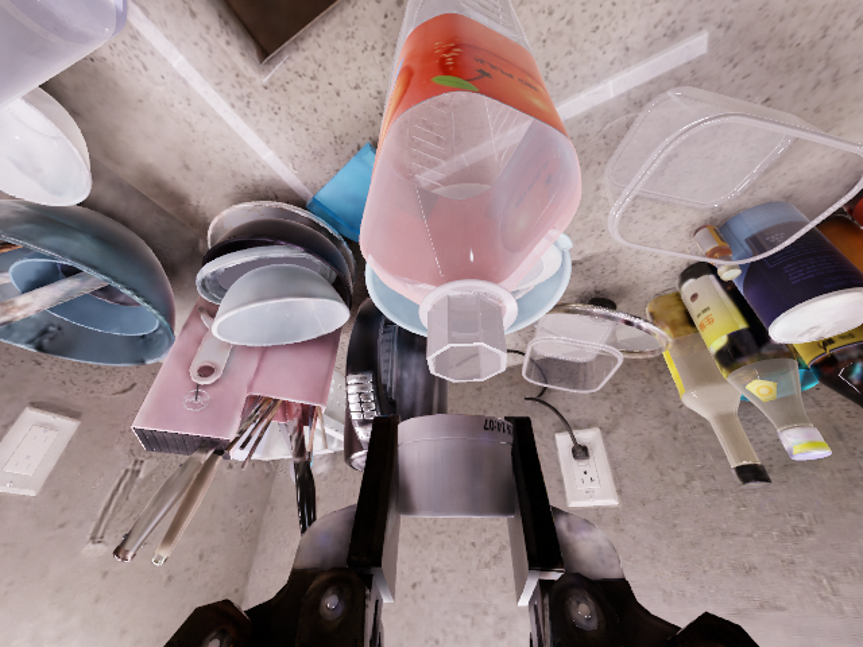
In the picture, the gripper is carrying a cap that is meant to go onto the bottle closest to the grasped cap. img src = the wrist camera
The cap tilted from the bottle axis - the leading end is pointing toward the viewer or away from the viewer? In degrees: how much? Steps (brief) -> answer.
If it were straight, the cap would be seen about 70° from end-on
It's seen about 79° from end-on
Its rear end leans 79 - 70 = 9° away from the viewer, so its leading end points toward the viewer
Final answer: toward, 9 degrees
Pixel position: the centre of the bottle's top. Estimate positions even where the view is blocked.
(467, 364)
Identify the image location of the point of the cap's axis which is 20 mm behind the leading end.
(456, 508)
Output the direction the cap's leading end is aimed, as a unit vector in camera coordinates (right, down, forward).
[0.01, -0.88, 0.47]
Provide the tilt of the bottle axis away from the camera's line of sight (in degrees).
61 degrees
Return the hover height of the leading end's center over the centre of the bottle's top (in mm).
19.7 mm
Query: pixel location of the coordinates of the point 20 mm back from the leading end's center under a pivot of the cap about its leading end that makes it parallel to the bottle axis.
(457, 507)
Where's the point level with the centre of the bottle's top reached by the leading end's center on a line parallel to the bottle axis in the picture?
(453, 364)
